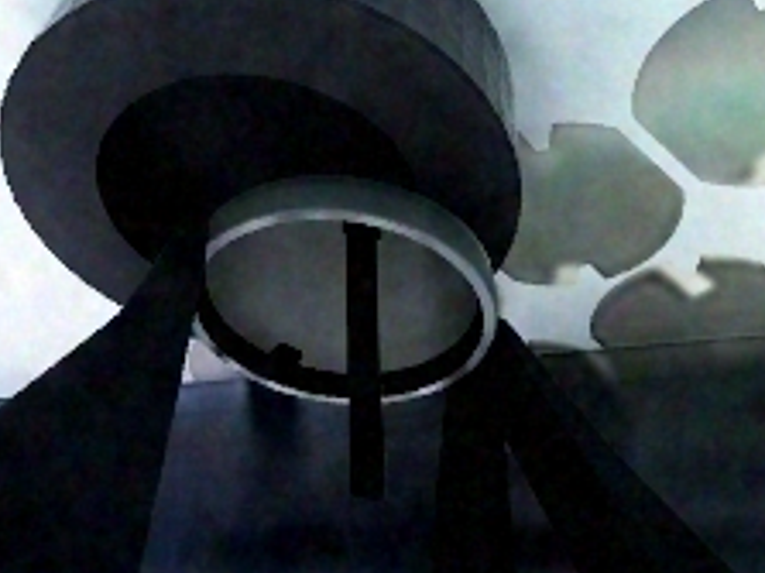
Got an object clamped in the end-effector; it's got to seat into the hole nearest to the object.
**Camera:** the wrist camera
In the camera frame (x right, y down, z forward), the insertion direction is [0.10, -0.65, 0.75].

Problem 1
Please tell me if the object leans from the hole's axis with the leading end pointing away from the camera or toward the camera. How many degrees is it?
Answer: Toward, 0.4°

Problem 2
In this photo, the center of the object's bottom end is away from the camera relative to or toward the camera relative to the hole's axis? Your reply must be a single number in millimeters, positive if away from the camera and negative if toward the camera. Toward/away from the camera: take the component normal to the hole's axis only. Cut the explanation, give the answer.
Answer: 9

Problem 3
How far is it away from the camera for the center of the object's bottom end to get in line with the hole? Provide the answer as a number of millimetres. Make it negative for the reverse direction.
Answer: -9
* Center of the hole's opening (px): x=257, y=204
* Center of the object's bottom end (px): x=343, y=272
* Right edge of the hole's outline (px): x=416, y=233
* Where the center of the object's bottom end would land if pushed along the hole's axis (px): x=345, y=259
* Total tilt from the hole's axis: 0.4°
